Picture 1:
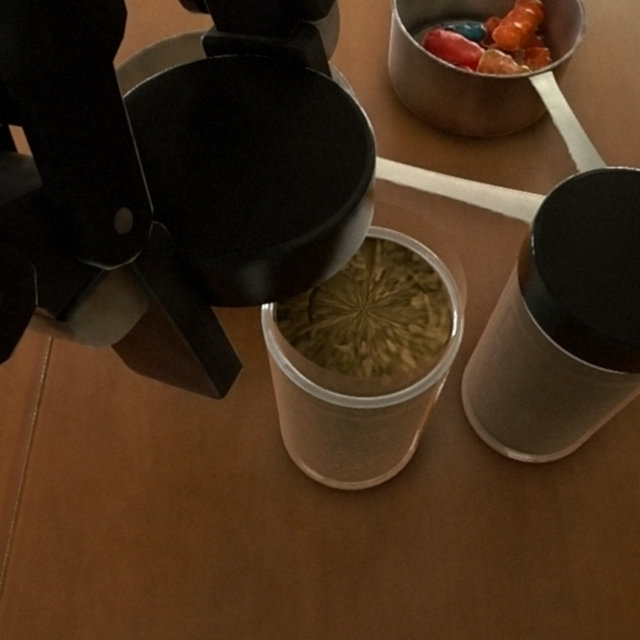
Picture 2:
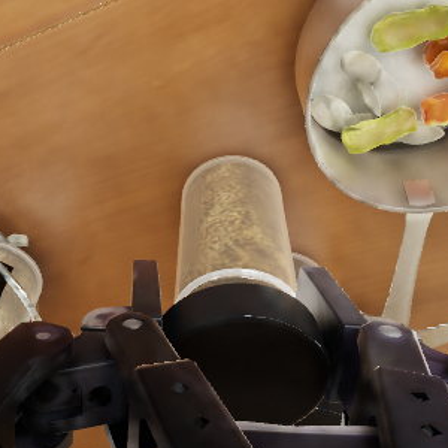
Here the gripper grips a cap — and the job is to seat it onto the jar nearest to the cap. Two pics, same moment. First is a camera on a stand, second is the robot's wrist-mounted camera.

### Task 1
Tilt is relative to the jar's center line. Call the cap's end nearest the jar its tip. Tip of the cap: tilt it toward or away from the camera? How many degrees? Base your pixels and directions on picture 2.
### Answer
Toward, 2°
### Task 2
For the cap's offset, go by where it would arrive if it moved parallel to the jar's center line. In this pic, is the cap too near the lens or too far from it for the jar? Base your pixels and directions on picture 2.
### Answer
Too near
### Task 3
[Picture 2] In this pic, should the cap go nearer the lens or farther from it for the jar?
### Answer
Farther
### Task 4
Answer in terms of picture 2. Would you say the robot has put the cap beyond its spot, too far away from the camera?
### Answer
No
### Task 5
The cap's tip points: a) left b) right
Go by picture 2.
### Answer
a
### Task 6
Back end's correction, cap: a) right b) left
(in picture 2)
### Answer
b
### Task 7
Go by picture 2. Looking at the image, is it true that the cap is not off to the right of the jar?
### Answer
Yes
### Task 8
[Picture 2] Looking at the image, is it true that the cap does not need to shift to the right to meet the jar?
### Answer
No
